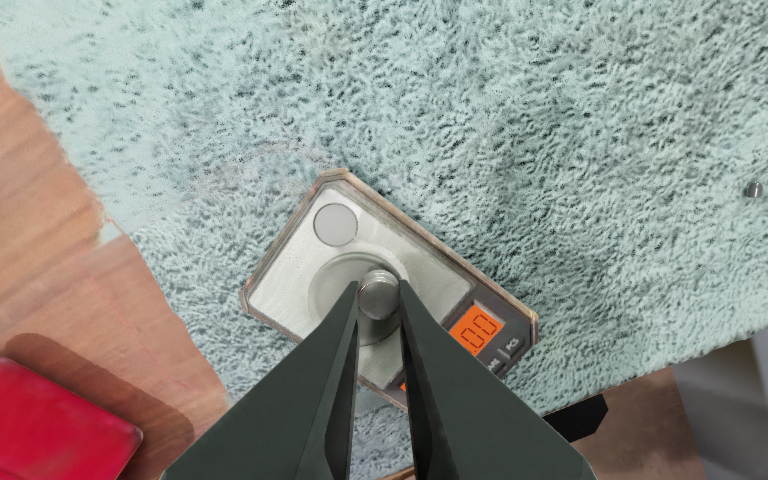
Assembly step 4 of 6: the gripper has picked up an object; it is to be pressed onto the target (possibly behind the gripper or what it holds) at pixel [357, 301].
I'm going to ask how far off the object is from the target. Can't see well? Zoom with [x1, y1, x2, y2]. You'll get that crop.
[250, 100, 510, 360]
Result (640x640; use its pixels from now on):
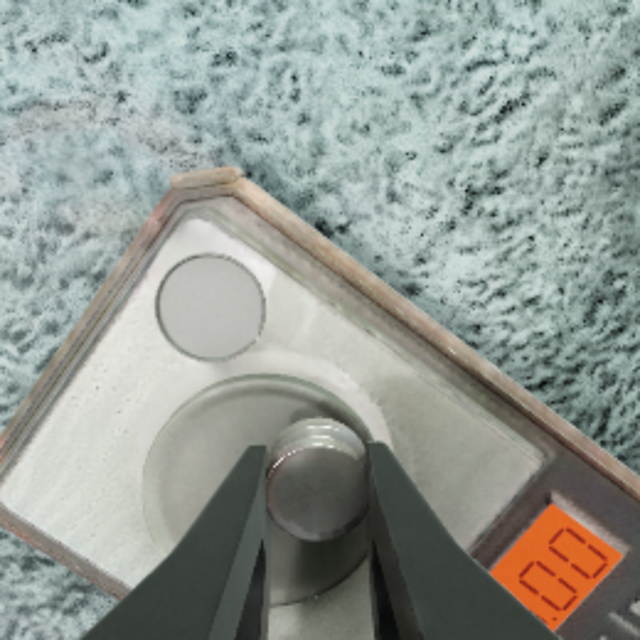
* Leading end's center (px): [317, 463]
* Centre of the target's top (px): [264, 496]
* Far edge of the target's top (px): [252, 606]
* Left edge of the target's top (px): [140, 483]
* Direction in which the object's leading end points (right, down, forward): [-0.01, -0.28, 0.96]
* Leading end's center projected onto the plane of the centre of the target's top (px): [318, 444]
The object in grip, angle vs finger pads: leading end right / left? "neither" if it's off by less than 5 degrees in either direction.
neither
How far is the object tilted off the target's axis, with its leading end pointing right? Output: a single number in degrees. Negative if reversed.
0
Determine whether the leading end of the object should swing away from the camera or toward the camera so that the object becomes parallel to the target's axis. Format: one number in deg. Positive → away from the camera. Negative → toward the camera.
3
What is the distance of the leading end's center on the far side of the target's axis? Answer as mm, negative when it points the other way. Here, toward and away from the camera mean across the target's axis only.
-11
